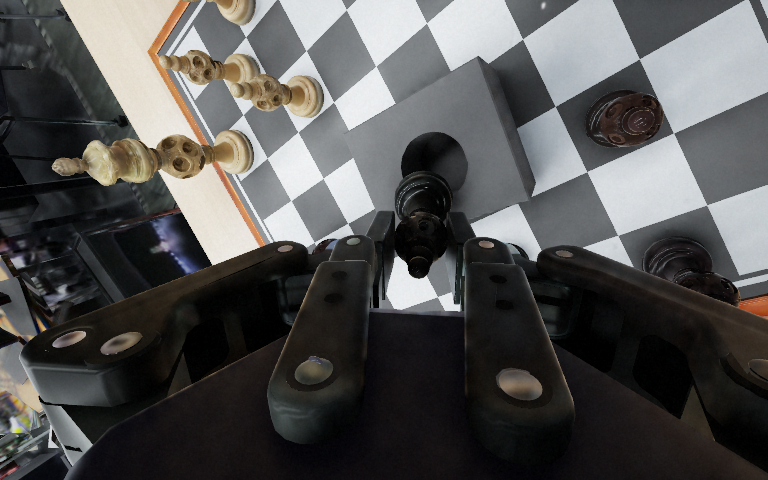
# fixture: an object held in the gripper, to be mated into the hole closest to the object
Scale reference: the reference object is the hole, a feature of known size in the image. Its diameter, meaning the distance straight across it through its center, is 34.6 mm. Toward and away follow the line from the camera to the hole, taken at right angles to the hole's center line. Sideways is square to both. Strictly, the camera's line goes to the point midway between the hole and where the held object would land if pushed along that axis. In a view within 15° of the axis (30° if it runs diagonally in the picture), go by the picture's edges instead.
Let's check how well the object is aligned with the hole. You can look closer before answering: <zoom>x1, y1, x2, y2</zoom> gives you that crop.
<zoom>250, 40, 520, 310</zoom>
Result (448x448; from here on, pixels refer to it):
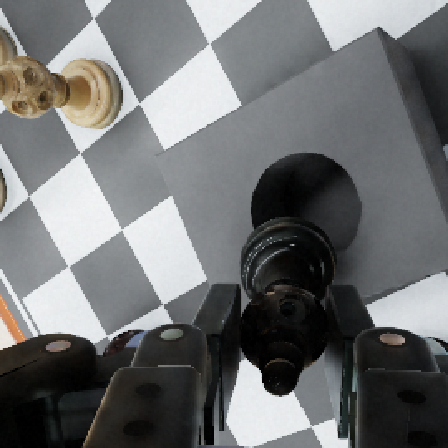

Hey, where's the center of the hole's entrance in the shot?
[303, 212]

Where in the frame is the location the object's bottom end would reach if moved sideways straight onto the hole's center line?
[295, 215]

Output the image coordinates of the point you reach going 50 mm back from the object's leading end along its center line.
[285, 342]

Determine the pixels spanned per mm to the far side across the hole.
3.2

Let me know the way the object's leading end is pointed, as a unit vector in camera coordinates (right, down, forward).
[0.11, -0.47, 0.88]

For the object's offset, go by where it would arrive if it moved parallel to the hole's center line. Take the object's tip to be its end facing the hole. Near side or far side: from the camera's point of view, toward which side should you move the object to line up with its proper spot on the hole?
Near side

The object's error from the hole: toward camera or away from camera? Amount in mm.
Away from camera, 8.8 mm.

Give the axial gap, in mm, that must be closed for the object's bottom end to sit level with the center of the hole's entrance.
7.3 mm

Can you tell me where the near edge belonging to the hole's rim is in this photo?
[356, 185]

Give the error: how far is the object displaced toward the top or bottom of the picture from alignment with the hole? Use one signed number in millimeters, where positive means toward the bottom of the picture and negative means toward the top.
+11.4 mm

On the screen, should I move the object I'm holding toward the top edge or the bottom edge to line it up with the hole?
top

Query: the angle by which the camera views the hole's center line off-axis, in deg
19 degrees

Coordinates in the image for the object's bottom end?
[287, 262]

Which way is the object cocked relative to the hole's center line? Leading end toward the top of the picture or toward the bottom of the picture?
Up

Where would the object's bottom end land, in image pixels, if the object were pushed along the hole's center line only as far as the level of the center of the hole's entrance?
[295, 258]

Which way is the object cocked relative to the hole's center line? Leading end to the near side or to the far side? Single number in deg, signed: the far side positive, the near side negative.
13

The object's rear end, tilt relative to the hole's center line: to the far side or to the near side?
Near side

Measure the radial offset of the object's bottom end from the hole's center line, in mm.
14.3 mm
